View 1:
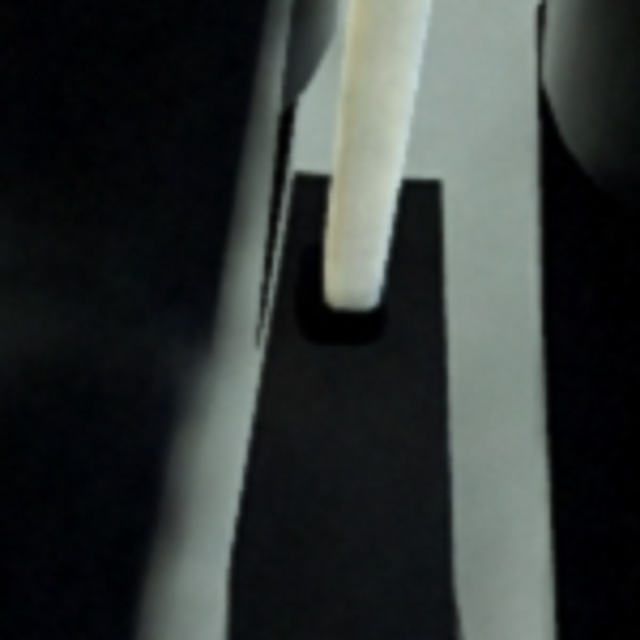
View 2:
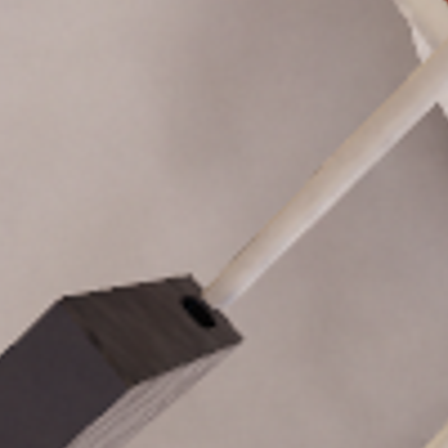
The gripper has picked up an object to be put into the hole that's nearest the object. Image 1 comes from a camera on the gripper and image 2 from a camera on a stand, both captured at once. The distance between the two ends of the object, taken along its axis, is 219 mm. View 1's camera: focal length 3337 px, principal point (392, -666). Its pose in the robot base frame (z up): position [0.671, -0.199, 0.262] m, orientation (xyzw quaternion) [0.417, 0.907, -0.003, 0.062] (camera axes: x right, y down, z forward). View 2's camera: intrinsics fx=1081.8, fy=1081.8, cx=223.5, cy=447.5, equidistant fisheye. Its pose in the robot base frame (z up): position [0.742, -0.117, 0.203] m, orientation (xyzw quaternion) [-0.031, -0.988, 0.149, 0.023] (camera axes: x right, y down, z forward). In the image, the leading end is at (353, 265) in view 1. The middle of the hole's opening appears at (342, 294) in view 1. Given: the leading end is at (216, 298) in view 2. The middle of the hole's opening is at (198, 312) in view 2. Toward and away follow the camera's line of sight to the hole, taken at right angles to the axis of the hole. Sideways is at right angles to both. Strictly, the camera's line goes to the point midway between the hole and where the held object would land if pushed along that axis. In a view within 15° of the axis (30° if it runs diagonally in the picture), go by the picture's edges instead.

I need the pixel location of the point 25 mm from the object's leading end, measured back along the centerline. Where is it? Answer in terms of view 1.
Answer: (377, 66)

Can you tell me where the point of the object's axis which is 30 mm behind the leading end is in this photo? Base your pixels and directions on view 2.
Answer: (369, 141)

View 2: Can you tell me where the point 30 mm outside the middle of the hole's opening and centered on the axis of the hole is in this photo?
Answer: (369, 162)

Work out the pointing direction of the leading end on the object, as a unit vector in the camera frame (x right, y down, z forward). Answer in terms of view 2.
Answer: [-0.60, 0.55, 0.57]

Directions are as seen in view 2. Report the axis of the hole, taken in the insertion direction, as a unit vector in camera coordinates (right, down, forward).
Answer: [-0.72, 0.59, 0.36]

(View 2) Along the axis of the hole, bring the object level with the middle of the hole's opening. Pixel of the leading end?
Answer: (198, 314)

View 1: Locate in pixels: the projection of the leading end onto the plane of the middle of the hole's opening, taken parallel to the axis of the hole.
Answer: (347, 300)

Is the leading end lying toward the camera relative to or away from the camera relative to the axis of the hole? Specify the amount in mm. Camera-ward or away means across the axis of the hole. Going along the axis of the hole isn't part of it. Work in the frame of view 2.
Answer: 0 mm

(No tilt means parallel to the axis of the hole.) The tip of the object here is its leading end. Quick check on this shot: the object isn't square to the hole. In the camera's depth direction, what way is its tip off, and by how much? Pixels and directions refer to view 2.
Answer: Away from the camera, 14°

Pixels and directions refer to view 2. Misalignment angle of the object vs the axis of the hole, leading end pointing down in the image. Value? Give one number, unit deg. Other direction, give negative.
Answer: 4

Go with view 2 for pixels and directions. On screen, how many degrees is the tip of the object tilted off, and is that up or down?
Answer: 4°, down
